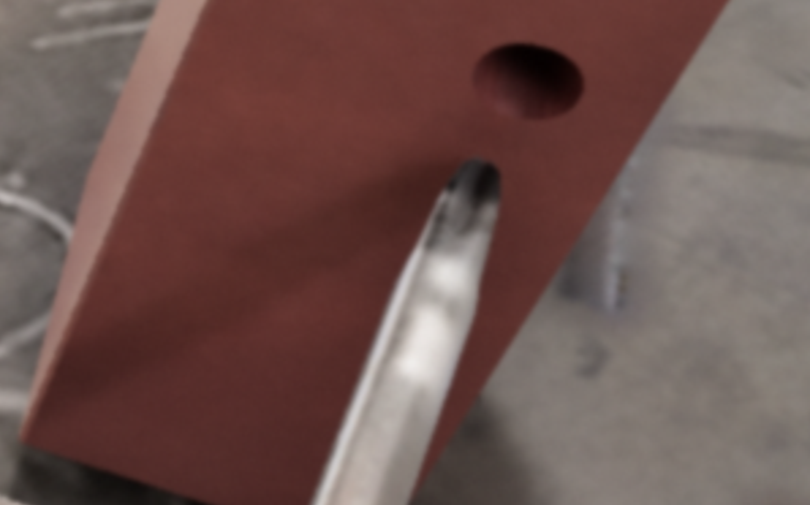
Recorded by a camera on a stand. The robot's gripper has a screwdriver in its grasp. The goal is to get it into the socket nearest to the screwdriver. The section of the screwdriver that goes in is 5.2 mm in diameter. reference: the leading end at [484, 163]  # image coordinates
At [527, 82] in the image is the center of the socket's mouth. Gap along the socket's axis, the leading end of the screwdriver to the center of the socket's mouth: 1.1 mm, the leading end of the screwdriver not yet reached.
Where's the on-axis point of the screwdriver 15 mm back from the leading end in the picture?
[424, 322]

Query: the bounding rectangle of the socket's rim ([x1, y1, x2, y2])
[472, 43, 584, 120]

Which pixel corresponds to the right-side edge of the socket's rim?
[584, 89]

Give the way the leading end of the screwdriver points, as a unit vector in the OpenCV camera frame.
[0.39, -0.65, 0.65]

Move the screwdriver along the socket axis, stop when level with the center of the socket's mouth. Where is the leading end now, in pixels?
[486, 150]

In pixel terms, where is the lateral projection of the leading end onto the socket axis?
[525, 94]

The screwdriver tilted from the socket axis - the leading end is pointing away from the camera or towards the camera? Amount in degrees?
4° away

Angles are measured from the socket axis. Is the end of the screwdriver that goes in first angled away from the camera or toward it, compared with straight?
away

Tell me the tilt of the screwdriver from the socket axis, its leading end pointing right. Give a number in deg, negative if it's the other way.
8

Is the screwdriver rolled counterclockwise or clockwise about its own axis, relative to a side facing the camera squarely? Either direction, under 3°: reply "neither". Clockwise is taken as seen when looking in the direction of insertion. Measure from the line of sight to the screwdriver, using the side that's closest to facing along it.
neither

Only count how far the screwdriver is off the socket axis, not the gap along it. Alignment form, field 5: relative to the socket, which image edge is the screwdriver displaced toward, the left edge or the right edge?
Left edge

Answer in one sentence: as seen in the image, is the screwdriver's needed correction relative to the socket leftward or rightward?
Its needed correction is rightward.

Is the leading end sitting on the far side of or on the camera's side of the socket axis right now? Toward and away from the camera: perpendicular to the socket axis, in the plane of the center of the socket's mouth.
Far side

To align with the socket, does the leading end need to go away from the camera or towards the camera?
Towards
